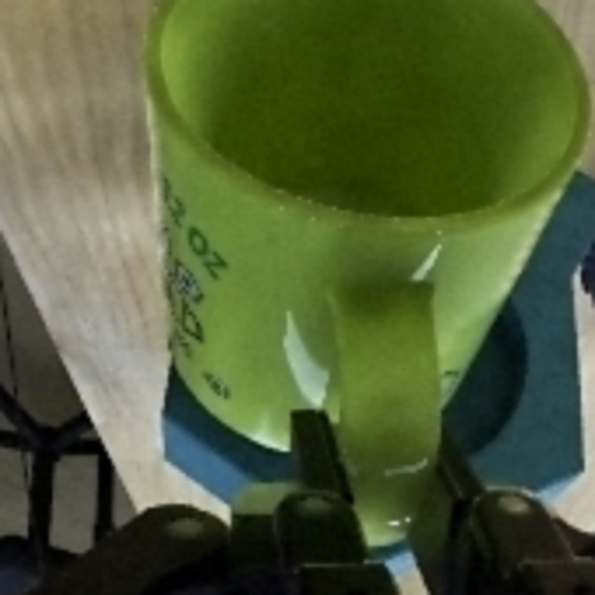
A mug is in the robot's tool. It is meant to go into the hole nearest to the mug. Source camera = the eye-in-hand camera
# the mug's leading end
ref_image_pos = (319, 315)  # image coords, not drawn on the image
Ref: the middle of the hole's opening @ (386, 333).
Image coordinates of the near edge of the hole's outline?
(345, 464)
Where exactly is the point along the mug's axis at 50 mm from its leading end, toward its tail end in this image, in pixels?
(344, 200)
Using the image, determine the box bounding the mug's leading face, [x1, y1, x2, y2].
[164, 195, 468, 459]
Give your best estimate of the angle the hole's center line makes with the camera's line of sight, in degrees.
32 deg
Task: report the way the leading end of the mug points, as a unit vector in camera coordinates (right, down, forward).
[-0.02, 0.39, 0.92]
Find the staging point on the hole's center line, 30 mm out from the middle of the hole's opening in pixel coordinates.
(408, 279)
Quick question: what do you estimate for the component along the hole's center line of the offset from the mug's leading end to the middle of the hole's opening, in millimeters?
19.9 mm
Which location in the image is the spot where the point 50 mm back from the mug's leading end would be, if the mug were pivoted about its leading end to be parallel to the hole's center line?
(348, 202)
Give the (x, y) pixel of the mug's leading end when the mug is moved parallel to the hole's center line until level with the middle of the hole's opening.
(310, 350)
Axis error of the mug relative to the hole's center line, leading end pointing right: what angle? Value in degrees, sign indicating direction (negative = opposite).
1
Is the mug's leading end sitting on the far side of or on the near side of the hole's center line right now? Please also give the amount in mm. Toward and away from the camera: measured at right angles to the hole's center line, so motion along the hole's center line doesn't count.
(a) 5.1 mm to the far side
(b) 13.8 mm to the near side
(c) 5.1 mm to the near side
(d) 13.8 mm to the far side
b
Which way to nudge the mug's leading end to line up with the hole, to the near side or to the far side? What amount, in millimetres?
far side, 13.8 mm
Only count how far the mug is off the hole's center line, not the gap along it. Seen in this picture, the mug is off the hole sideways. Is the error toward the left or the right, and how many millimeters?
Toward the left, 19.8 mm
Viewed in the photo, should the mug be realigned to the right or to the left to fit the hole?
Right
